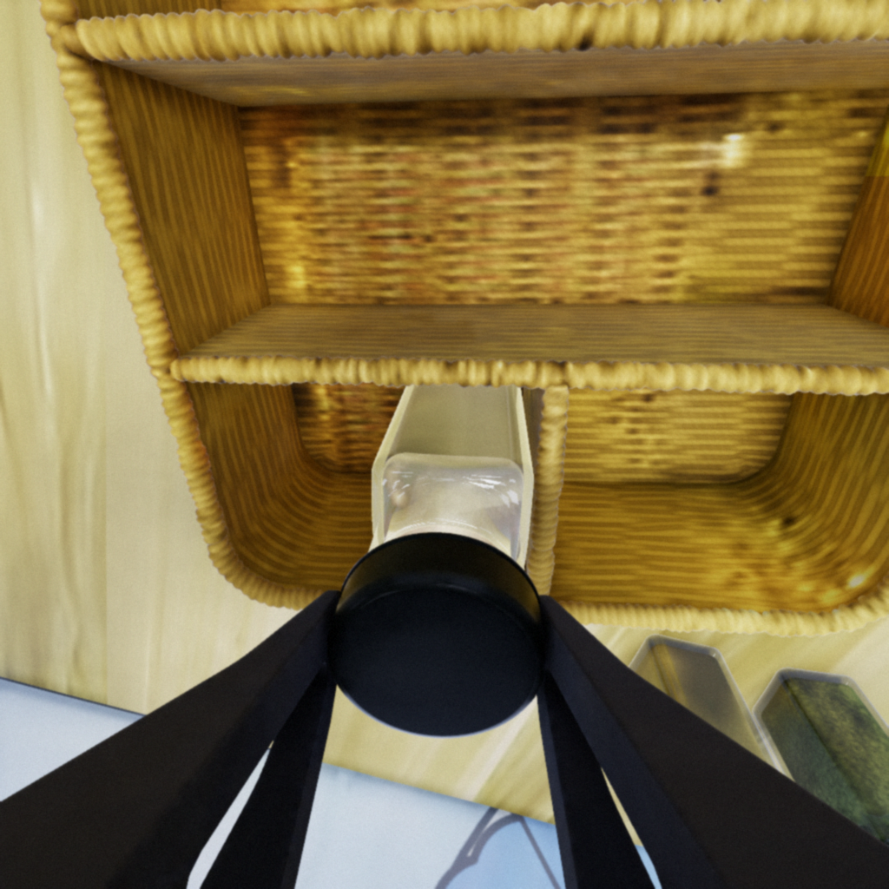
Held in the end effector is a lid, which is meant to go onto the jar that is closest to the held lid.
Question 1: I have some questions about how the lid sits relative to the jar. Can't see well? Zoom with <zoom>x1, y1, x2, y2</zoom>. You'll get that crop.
<zoom>240, 430, 580, 770</zoom>
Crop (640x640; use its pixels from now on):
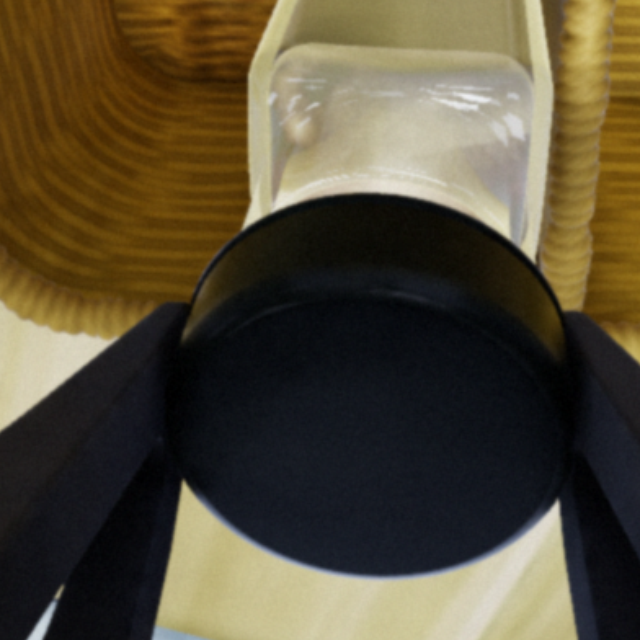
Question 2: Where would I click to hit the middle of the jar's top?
(384, 290)
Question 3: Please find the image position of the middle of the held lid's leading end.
(376, 350)
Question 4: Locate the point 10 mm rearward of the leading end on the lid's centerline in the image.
(369, 420)
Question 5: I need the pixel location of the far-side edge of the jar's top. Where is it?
(372, 396)
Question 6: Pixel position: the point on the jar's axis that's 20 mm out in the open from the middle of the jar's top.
(369, 426)
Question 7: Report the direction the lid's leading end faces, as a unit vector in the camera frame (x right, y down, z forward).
[0.07, -0.41, 0.91]
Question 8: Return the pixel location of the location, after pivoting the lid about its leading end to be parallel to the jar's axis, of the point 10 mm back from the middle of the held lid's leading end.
(368, 424)
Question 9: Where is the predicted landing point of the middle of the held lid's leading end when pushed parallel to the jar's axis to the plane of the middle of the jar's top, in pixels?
(382, 291)
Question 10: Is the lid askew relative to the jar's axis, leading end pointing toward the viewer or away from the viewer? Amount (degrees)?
4° away
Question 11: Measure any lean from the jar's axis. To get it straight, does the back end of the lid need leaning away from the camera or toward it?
Away from the camera
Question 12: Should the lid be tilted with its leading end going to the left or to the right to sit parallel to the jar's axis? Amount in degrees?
0°
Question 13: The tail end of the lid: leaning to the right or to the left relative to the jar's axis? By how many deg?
0°
